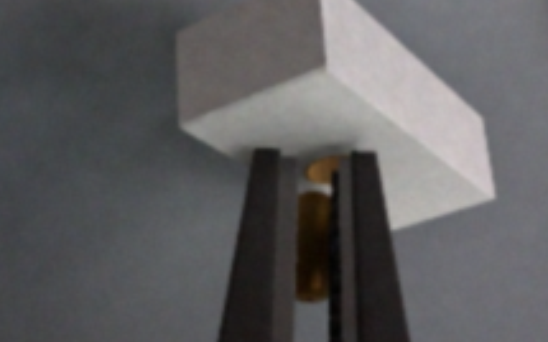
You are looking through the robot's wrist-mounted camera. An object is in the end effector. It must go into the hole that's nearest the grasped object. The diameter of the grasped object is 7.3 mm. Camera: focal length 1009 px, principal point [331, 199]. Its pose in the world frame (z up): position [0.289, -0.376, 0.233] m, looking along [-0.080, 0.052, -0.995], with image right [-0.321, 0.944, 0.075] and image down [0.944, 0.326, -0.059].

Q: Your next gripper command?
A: Swing the object's rear end 8° to the right and 4° toward the viewer, pivoting on its leading end. Shift the object 4.7 mm to the right and 2.8 mm toward the viewer. Then guide it straight in.
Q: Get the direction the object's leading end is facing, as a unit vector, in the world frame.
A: [-0.93, -0.24, -0.28]
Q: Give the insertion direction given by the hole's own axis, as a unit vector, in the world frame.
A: [-0.86, -0.35, -0.36]
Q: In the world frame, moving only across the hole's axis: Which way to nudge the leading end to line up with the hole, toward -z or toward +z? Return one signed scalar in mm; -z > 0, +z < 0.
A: -3.0
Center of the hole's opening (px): [338, 170]
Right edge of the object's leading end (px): [334, 197]
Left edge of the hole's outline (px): [307, 173]
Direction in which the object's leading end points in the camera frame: [0.06, -0.94, 0.34]
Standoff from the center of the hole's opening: 3.5 mm
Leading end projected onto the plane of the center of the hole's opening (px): [313, 179]
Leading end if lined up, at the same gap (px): [340, 187]
